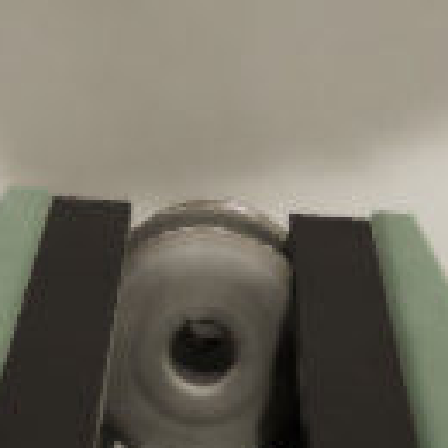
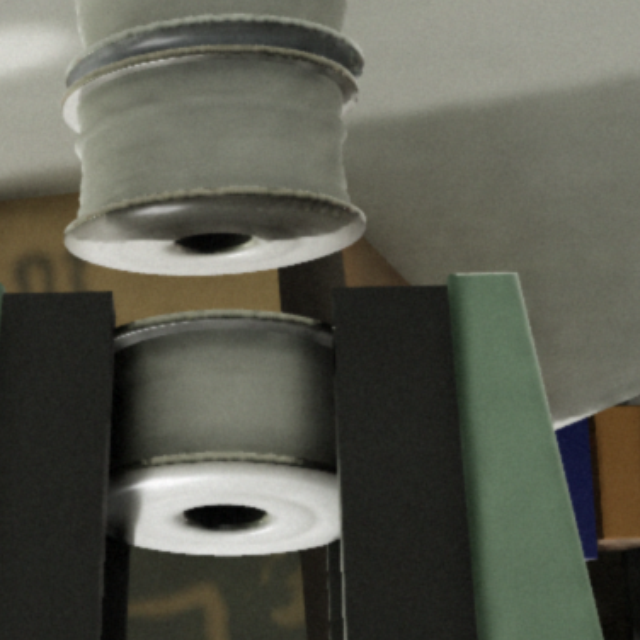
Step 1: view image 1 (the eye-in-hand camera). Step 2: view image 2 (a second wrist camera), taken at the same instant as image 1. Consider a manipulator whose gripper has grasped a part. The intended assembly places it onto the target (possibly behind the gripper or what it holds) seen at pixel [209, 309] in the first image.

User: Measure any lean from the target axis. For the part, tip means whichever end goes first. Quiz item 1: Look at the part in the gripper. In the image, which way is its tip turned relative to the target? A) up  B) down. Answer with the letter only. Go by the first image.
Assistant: A
